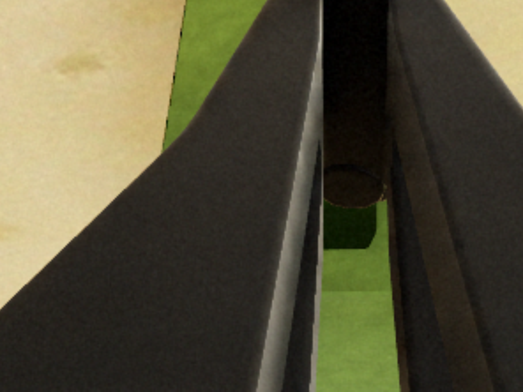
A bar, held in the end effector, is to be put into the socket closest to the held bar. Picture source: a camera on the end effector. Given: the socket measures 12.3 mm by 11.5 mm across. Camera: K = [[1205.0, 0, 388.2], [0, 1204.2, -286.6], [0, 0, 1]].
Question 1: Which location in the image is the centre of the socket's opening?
[323, 200]

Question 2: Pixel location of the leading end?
[358, 181]

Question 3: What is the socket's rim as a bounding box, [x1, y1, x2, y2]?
[266, 153, 377, 251]

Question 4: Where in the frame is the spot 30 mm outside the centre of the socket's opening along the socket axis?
[297, 50]

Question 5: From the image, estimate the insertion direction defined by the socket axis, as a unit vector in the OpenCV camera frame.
[0.05, 0.76, 0.65]

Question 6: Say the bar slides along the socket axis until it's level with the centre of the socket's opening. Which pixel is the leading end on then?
[367, 253]

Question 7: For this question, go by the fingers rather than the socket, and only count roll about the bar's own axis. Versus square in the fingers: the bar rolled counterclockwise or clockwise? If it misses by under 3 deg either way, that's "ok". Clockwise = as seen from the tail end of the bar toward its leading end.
clockwise

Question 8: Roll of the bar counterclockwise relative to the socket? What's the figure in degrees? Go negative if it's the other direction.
-5

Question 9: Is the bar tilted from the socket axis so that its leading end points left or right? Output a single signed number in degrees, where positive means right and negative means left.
-4

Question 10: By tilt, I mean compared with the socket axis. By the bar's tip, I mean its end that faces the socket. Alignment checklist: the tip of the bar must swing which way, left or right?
right

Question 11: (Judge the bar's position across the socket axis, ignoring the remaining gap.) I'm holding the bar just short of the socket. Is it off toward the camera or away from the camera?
It's off toward the camera.

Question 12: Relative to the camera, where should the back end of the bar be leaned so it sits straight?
Toward the camera

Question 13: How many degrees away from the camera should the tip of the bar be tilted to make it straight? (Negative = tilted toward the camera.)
6°

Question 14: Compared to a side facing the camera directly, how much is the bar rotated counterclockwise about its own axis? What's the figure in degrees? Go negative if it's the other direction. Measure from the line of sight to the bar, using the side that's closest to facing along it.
-7

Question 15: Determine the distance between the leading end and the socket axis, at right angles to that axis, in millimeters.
8.1 mm
